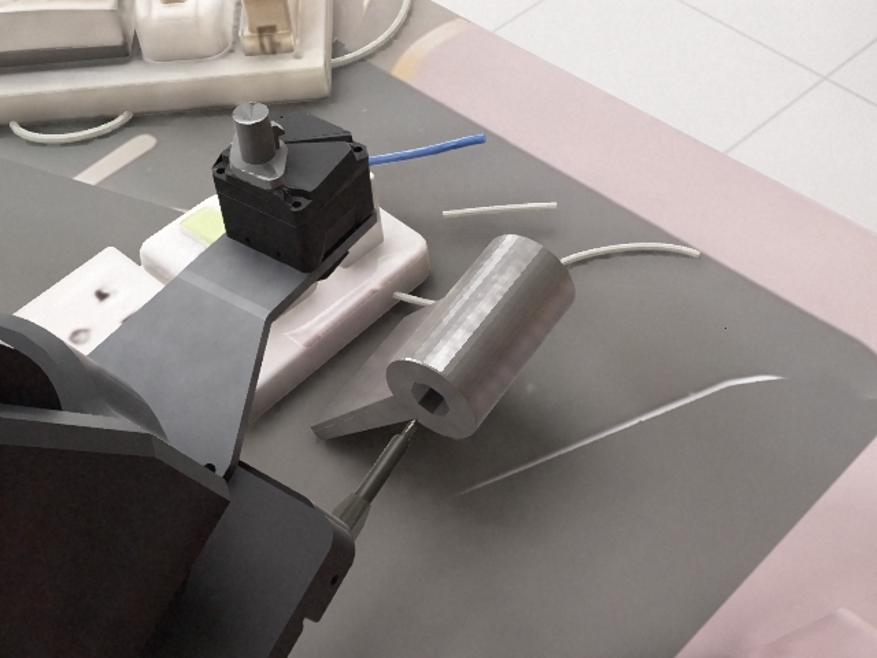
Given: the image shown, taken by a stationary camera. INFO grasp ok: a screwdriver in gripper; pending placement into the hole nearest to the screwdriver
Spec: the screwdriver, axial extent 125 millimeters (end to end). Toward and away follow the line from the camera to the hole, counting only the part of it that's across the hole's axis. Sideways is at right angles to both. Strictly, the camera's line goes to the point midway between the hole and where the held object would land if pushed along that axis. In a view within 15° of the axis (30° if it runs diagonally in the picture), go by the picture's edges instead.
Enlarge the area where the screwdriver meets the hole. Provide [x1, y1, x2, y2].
[310, 330, 510, 530]
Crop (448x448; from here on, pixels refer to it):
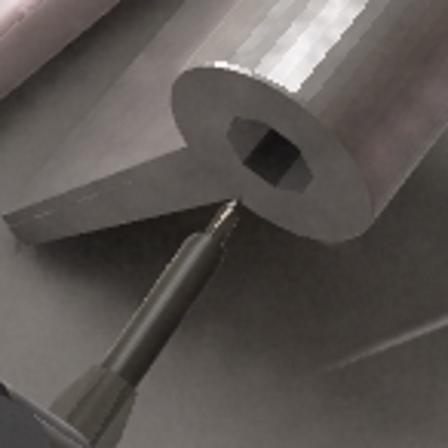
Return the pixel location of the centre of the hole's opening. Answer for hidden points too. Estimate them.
(269, 155)
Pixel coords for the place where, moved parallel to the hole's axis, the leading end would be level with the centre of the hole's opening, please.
(259, 174)
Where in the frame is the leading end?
(243, 194)
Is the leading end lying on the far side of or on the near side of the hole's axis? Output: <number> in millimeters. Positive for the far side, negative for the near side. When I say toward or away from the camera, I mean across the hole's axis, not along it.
+6
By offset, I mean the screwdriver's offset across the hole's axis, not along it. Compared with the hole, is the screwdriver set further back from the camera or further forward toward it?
Further back
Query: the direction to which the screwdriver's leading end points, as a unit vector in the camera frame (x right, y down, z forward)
[0.54, -0.77, 0.35]
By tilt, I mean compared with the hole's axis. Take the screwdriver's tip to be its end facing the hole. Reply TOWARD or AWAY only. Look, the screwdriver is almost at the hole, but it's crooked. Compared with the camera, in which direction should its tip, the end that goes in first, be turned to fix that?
AWAY
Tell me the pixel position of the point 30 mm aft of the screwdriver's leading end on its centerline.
(115, 380)
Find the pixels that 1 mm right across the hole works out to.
7.7
